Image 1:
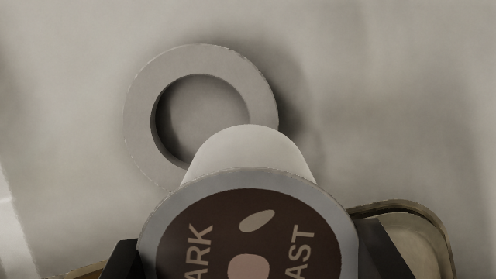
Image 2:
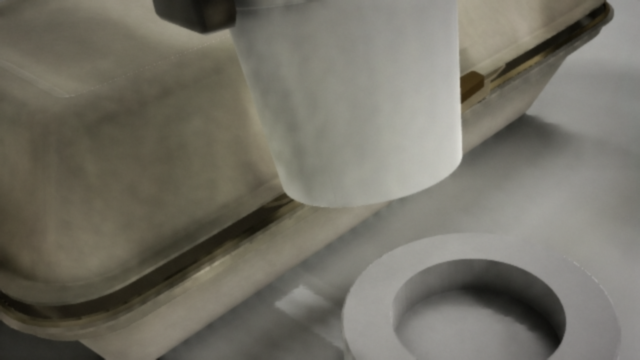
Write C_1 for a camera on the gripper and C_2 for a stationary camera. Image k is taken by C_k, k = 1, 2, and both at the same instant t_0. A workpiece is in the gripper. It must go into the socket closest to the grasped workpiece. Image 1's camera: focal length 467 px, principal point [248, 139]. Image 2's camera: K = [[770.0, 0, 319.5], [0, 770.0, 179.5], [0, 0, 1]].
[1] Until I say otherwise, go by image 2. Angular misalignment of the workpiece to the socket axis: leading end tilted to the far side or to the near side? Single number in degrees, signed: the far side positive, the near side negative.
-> -10

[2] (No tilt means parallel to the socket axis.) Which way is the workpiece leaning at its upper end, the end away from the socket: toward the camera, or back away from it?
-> Back away from it

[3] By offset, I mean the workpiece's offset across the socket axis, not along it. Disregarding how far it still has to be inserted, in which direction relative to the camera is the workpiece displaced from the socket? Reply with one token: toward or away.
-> toward

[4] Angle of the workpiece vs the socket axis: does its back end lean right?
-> No

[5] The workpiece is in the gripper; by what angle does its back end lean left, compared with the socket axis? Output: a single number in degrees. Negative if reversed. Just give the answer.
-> 7
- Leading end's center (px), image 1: [248, 177]
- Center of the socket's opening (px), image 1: [200, 123]
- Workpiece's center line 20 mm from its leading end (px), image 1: [248, 212]
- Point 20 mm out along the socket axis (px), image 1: [194, 132]
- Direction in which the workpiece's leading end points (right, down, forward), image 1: [0.00, -0.40, 0.92]
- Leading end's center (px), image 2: [371, 167]
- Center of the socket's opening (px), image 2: [476, 313]
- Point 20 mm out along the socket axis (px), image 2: [478, 244]
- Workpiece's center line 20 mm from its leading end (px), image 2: [353, 73]
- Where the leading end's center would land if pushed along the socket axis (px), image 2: [381, 320]
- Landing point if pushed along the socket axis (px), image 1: [248, 150]

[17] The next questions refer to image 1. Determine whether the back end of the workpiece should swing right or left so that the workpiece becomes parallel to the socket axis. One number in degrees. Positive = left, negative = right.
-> 0
